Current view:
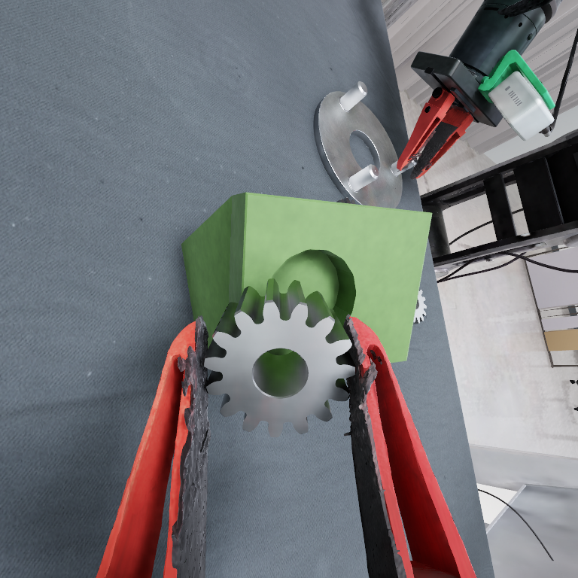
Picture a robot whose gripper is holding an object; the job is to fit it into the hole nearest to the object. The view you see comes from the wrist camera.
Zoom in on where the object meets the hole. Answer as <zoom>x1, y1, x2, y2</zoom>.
<zoom>70, 160, 430, 520</zoom>
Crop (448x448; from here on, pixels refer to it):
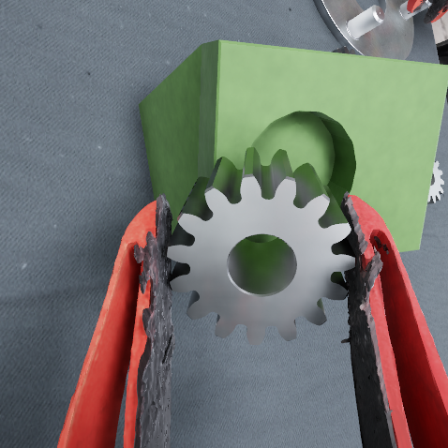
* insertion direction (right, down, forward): [-0.38, -0.23, 0.90]
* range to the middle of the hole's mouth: 13.2 cm

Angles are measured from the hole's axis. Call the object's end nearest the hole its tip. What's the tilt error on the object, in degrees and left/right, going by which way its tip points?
20° right

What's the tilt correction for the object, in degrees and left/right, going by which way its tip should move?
20° left
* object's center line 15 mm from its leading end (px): x=261, y=243
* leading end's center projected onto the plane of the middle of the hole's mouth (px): x=241, y=197
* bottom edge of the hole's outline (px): x=301, y=231
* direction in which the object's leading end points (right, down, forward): [-0.04, -0.26, 0.96]
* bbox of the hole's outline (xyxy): [242, 111, 355, 232]
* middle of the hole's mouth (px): x=302, y=173

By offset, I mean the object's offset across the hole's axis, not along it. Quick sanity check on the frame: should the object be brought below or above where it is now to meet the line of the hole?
Above
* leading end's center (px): x=260, y=218

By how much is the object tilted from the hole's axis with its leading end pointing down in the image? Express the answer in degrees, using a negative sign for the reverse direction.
-1

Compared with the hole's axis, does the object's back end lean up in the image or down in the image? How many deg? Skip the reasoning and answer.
1° down
